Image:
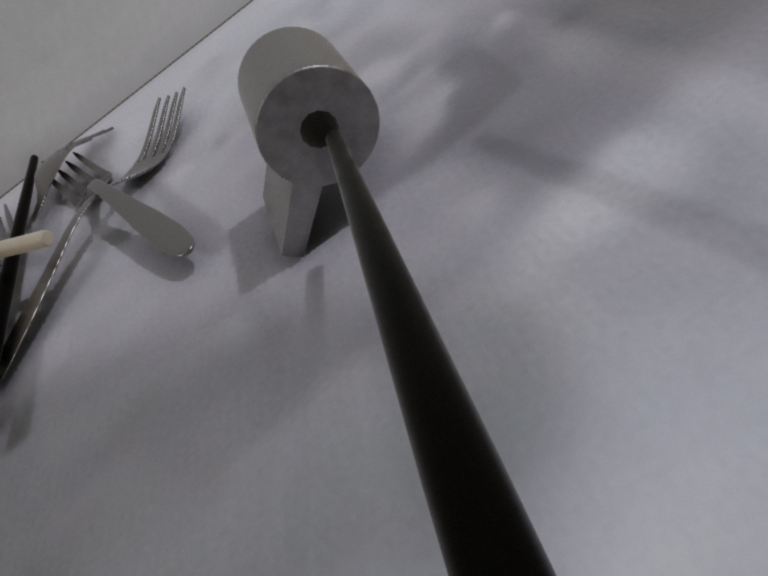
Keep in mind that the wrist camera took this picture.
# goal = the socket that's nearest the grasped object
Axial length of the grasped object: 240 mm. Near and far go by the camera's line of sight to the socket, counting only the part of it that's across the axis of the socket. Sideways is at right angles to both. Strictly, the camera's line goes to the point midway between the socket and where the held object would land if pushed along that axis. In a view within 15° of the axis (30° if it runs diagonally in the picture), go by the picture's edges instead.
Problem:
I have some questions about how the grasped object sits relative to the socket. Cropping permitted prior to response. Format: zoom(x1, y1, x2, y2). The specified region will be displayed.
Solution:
zoom(260, 80, 390, 210)
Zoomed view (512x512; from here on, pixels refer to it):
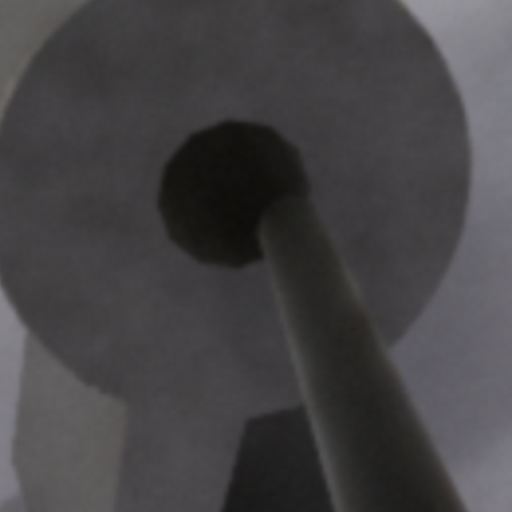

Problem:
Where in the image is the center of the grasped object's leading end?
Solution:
(290, 227)

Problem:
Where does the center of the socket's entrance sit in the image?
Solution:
(234, 195)

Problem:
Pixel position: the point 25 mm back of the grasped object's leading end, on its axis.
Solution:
(323, 312)

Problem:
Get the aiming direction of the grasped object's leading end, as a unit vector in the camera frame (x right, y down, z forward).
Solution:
[-0.14, -0.40, 0.90]

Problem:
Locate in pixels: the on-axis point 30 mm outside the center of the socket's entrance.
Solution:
(335, 372)

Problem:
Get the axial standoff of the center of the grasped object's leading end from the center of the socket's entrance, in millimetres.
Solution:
9.8

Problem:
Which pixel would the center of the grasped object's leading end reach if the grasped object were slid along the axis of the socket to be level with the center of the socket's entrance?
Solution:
(259, 175)

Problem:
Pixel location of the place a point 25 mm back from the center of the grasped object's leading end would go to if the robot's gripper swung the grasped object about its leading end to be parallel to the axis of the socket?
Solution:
(383, 382)

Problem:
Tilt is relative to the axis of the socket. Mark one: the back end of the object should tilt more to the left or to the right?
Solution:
right

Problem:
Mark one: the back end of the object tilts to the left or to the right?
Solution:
left

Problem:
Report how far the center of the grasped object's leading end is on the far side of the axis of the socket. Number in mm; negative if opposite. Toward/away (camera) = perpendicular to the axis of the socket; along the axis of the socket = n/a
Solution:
-0.3

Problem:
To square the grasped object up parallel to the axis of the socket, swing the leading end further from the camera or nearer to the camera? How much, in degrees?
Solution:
13° nearer

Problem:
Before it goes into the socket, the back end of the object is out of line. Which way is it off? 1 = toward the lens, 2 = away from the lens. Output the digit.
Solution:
1
